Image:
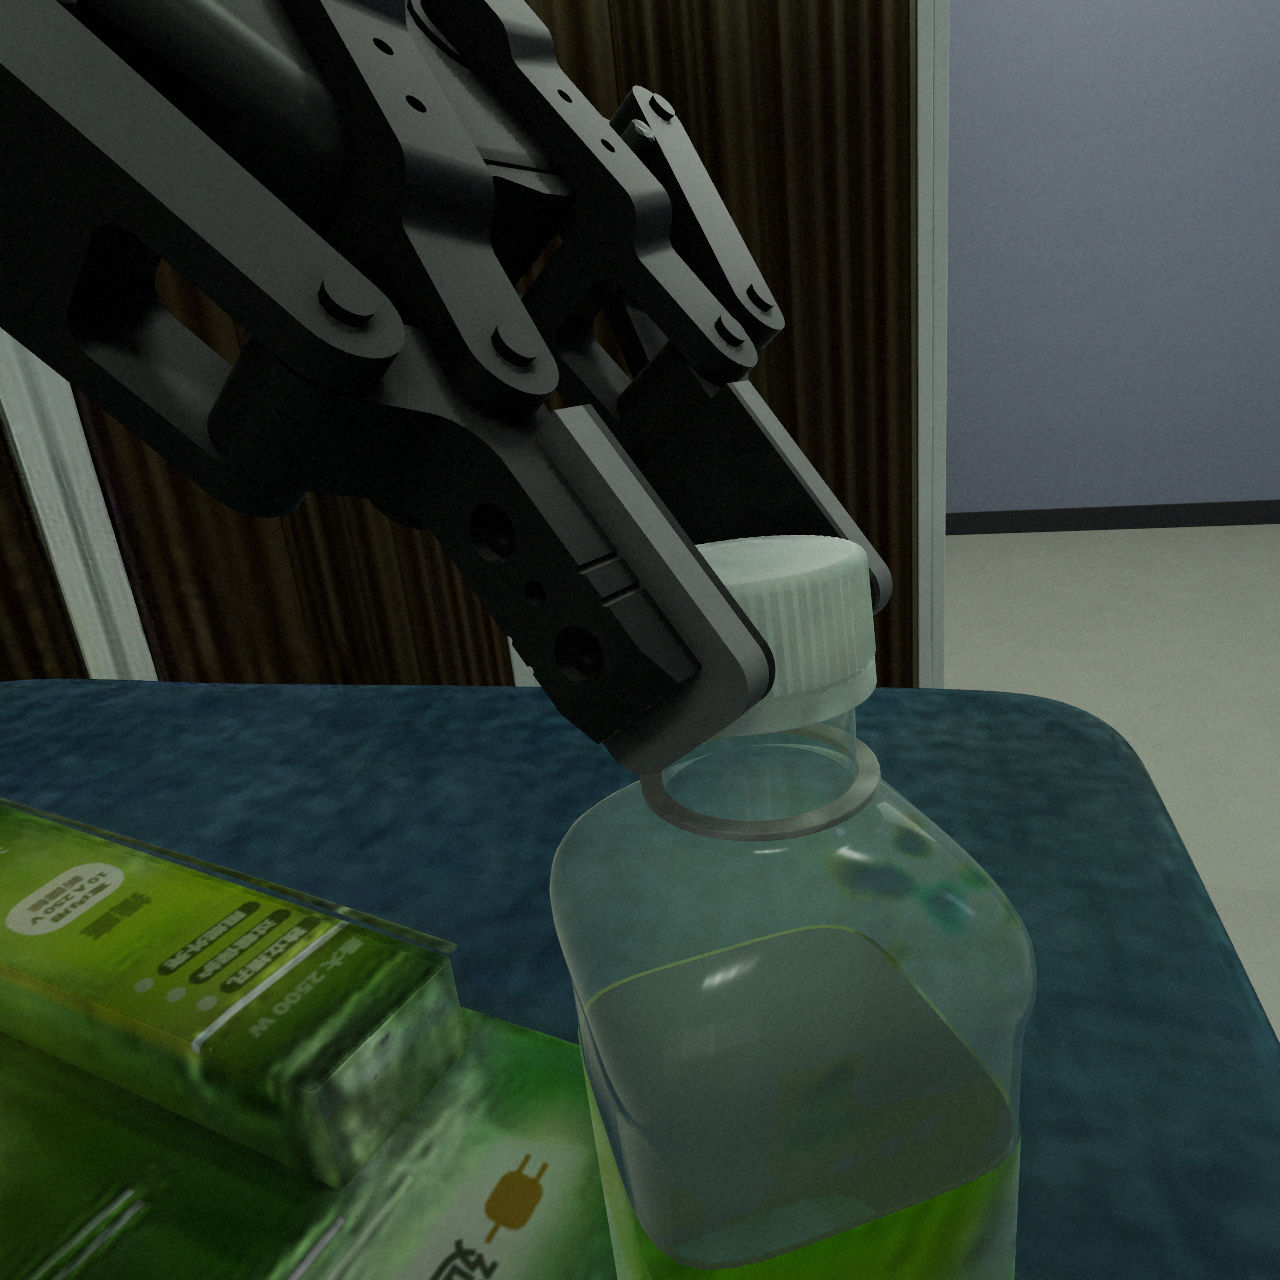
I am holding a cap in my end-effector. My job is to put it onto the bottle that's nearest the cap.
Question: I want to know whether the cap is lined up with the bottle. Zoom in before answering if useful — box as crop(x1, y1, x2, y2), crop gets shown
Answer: crop(580, 440, 990, 850)
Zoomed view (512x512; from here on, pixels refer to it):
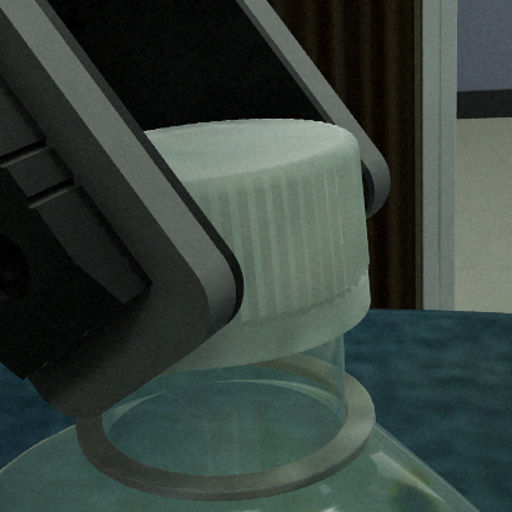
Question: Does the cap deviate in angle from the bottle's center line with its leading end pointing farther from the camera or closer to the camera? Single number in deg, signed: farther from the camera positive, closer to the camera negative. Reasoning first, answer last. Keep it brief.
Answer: Leading end at [213, 312]
10 mm back along its center line: [203, 220]
If it were straight, that would be at [207, 222]
The difference has a component of 2.7 px farther from the camera
At about 3.27 px/mm, that's 2.7 / 3.27 = 0.8 mm
Its back end leans asin(0.8 / 10) = 5° that way, so its leading end points closer to the camera
So: -5
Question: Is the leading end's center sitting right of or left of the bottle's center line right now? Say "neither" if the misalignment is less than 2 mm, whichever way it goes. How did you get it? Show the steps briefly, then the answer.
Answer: Leading end at [213, 312], bottle at [222, 409]
Gap along the axis ≈ 11.5 mm
Pushed straight on, it lands at [220, 409]
Its miss has a component of 2.1 px left
Scale that way ≈ 9.34 px/mm
Offset = 2.1 / 9.34 = 0.2 mm
So: neither
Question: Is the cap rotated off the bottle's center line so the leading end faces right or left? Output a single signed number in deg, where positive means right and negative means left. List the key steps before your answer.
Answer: Leading end at [213, 312]
10 mm back along its center line: [203, 220]
If it were straight, that would be at [207, 222]
The difference has a component of 3.8 px left
At about 9.89 px/mm, that's 3.8 / 9.89 = 0.4 mm
Its back end leans asin(0.4 / 10) = 2° that way, so its leading end points right
So: 2
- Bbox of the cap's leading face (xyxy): [62, 265, 369, 371]
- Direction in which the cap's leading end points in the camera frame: [0.14, 0.96, 0.26]
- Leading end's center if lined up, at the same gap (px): [215, 312]
